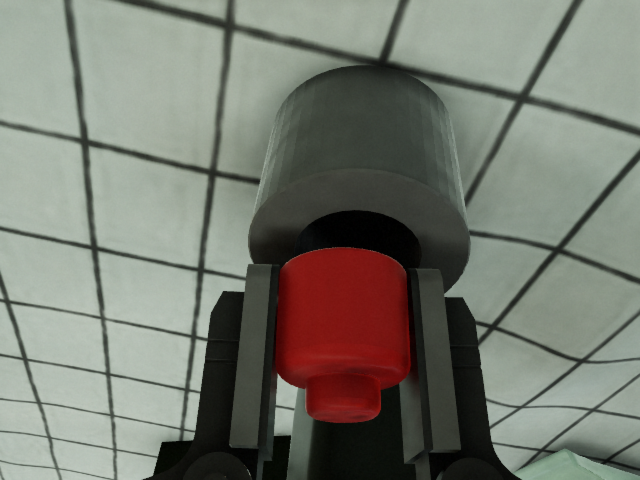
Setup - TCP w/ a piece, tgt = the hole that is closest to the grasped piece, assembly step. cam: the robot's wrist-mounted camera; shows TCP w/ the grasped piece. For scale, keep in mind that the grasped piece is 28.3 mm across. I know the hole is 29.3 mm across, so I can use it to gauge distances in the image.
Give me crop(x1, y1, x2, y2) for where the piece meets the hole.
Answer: crop(190, 100, 520, 430)
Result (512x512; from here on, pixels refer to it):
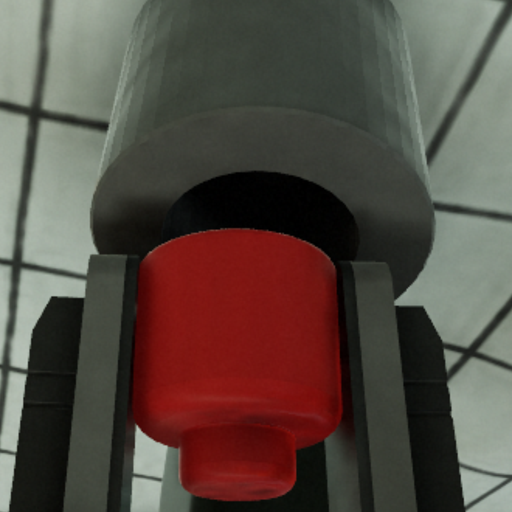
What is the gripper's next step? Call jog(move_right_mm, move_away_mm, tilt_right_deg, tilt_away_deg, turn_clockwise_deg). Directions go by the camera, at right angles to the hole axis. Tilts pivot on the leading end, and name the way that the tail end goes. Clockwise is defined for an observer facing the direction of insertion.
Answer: jog(3.2, 0.6, -3, -14, 0)
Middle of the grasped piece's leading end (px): (236, 273)
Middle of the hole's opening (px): (259, 242)
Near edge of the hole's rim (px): (264, 170)
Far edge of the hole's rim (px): (255, 303)
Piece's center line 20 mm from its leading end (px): (236, 409)
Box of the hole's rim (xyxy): [161, 171, 358, 302]
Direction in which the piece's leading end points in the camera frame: [0.02, -0.87, 0.50]
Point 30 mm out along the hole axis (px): (252, 421)
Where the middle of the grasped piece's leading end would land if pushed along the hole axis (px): (238, 238)
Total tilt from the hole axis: 14°
